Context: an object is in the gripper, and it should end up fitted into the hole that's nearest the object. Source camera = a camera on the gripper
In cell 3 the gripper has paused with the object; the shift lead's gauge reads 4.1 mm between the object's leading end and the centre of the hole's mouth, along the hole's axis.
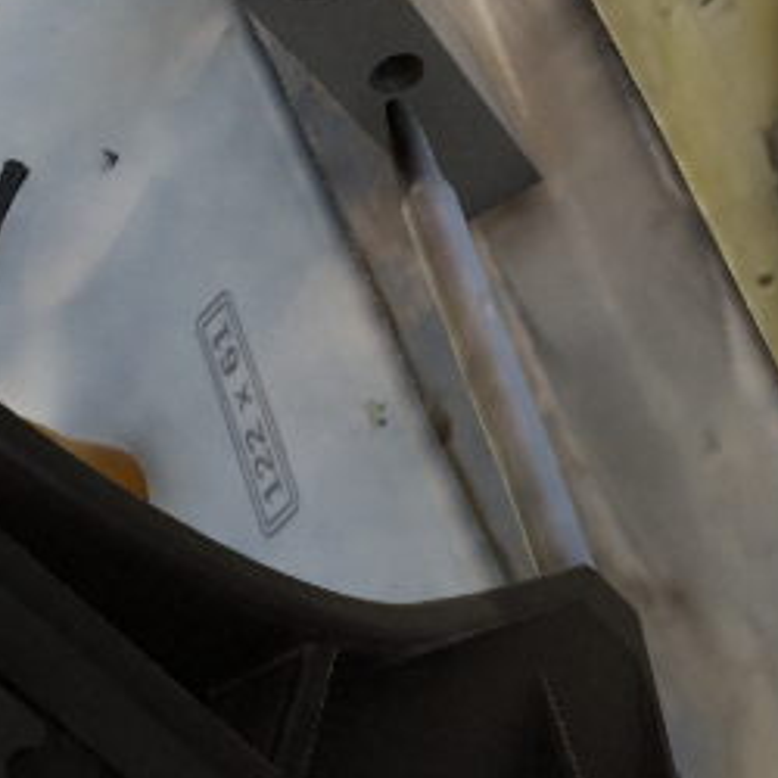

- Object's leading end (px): x=393, y=102
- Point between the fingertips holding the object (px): x=575, y=603
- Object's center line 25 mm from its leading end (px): x=431, y=208
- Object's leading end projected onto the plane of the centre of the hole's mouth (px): x=387, y=87
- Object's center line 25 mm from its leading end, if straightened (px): x=436, y=200

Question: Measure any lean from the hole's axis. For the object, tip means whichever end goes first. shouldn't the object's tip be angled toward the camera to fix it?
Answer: no

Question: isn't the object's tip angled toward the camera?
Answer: yes

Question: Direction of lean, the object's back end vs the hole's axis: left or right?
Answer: Left
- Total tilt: 5°
